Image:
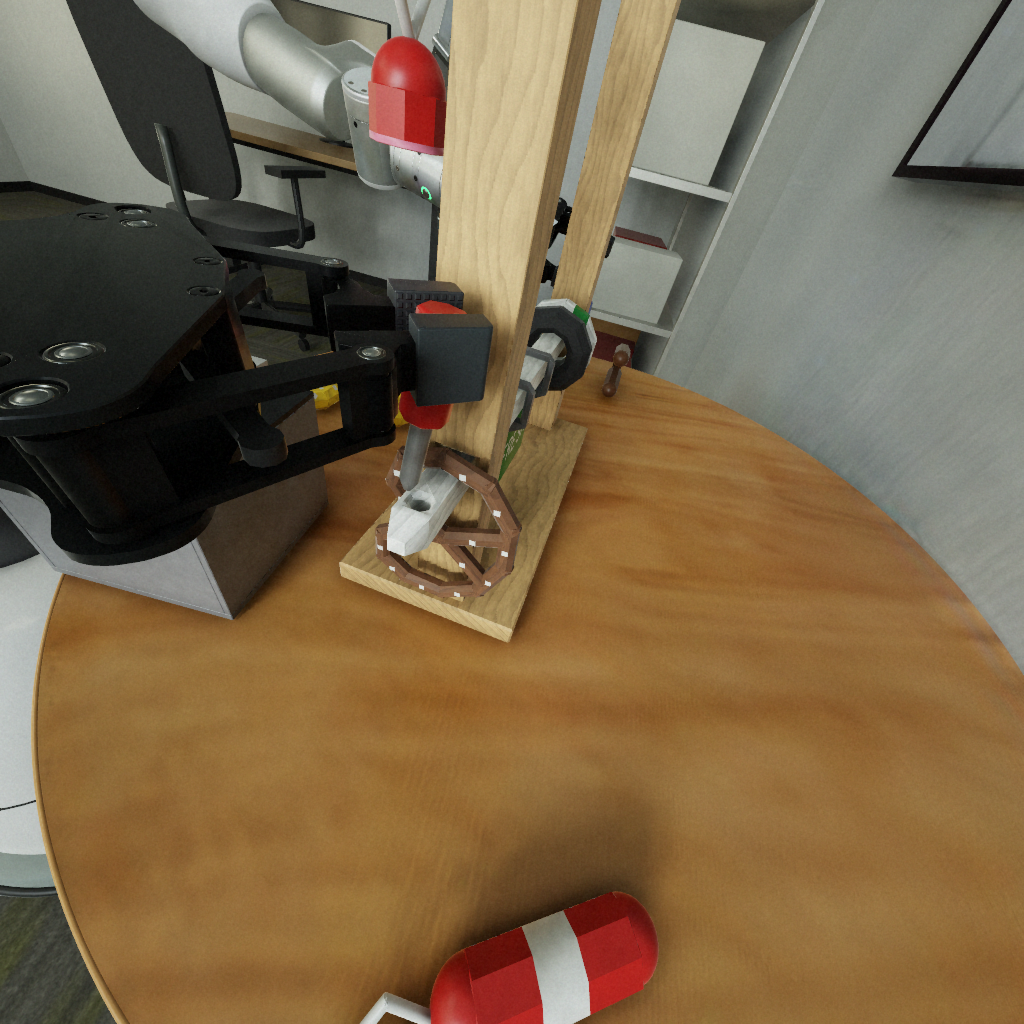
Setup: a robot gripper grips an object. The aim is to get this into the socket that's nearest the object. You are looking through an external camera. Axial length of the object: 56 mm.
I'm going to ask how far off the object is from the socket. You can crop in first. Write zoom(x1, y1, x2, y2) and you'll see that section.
zoom(340, 400, 480, 540)
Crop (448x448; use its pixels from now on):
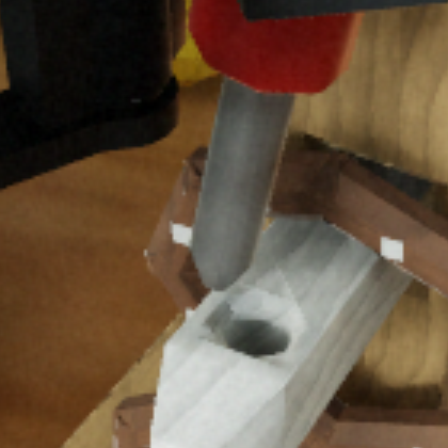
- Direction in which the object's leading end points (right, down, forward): [-0.32, 0.71, 0.62]
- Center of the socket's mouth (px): (258, 323)
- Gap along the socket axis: 3.5 mm

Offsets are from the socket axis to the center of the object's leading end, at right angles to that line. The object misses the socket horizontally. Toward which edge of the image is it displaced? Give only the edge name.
left

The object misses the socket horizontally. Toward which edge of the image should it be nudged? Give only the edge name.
right

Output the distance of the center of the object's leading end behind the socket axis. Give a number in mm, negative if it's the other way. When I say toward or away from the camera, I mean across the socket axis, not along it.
1.6

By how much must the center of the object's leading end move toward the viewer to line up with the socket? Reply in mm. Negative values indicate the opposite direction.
1.6
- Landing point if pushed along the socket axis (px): (214, 311)

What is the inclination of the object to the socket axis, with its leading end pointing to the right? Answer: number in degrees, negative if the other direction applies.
-8.1
